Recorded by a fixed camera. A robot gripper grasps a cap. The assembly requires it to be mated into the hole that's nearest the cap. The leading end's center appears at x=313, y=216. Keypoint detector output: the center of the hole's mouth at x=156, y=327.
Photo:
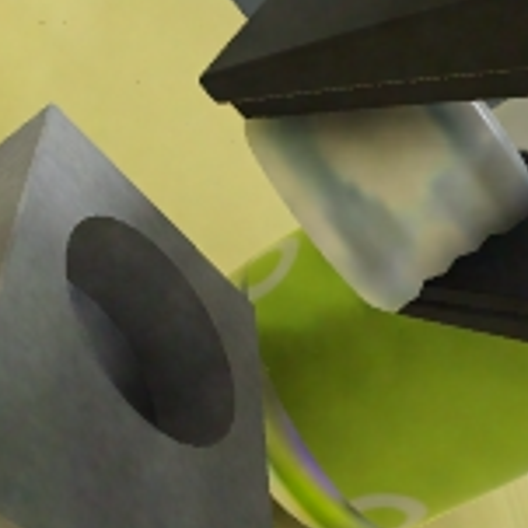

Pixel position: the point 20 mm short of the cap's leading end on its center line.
x=452, y=113

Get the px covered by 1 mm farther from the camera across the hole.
3.7

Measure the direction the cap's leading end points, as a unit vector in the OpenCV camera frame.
[-0.79, 0.58, 0.20]

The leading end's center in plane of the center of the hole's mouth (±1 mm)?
no

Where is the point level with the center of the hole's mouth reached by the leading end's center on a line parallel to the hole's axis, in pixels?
x=161, y=310

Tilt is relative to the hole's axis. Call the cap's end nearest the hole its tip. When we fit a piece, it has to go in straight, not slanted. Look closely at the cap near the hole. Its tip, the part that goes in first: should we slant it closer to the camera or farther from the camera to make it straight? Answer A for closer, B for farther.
B

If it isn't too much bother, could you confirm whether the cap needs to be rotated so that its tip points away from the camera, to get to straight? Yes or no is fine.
Yes

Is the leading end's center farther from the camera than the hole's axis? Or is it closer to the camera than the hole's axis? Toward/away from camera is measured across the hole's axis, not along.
farther

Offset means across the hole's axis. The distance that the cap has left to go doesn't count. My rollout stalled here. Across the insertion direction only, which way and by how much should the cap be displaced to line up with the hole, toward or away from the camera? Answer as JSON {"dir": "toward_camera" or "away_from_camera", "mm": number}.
{"dir": "toward_camera", "mm": 3.7}

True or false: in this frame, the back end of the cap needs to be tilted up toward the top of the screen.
False

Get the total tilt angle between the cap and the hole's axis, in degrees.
9°
